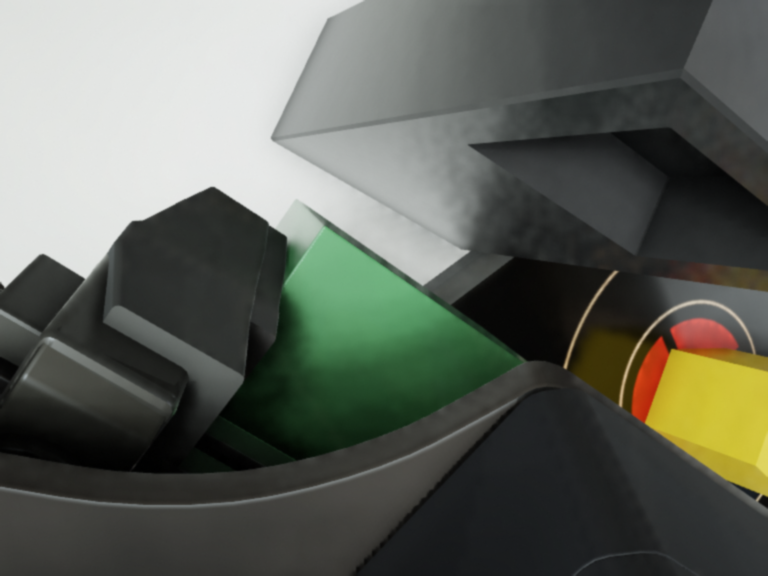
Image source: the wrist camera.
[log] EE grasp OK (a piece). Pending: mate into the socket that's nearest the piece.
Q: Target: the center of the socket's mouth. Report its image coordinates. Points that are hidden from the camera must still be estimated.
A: (648, 207)

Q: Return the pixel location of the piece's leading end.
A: (421, 287)

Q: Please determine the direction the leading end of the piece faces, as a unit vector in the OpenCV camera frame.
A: [0.57, -0.82, -0.05]

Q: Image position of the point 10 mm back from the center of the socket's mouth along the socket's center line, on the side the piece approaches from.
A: (621, 270)

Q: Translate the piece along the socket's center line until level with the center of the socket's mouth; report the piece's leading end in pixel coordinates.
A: (492, 127)

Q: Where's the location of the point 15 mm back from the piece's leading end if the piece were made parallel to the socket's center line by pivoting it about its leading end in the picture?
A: (375, 388)

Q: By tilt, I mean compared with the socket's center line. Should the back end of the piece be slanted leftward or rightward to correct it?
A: It should be slanted rightward.

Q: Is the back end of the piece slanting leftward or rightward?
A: It slants leftward.

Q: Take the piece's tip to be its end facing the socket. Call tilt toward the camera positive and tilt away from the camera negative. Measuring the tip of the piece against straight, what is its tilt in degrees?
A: +6°

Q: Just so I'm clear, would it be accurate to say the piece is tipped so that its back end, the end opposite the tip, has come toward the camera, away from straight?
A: No

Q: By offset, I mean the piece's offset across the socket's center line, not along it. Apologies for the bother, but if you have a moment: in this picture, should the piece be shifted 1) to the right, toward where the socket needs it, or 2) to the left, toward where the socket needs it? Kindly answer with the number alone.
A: 1

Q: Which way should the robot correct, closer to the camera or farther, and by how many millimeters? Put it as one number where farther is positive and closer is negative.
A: +7 mm

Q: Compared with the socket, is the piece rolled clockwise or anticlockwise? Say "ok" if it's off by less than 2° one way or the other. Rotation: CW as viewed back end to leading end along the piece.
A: anticlockwise

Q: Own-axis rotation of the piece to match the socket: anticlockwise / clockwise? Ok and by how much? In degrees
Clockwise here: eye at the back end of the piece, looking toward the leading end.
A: 12° clockwise
